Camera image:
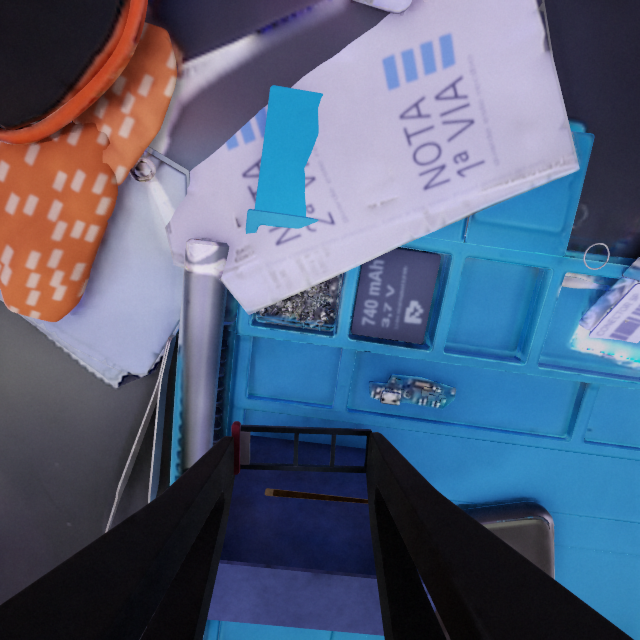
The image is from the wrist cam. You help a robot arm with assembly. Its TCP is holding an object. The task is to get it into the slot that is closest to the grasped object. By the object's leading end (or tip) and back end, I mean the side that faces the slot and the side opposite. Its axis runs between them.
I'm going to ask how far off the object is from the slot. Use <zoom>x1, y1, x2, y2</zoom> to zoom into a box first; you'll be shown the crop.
<zoom>0, 250, 390, 640</zoom>
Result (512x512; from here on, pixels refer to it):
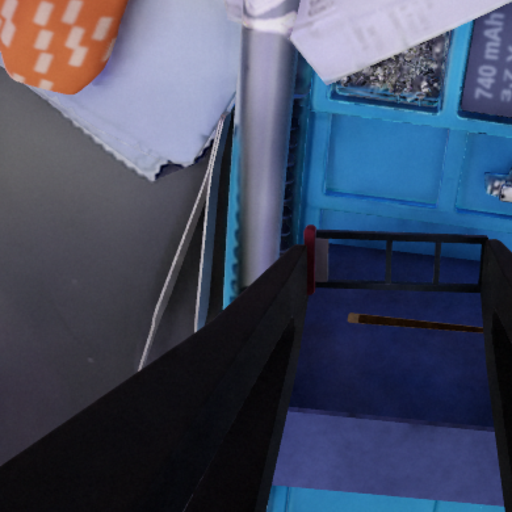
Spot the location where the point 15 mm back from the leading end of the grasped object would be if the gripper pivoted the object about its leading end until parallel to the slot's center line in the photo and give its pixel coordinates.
(403, 236)
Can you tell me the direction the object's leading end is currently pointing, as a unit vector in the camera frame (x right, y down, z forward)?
[-0.05, 0.98, 0.20]
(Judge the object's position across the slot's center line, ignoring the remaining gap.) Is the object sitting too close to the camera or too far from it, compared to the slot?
Too close
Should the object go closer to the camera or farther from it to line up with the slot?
Farther
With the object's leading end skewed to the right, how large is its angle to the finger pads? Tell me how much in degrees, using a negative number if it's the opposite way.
0.0
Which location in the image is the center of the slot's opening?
(431, 326)
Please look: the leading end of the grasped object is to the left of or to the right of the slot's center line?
Left
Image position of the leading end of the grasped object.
(394, 295)
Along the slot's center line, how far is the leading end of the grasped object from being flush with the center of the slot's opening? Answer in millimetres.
24.7 mm
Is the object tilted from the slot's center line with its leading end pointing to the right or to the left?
Right
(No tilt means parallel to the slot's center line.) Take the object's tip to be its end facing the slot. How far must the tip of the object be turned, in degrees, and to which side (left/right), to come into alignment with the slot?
5.3 degrees, left
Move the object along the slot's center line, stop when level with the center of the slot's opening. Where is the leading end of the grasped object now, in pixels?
(381, 384)
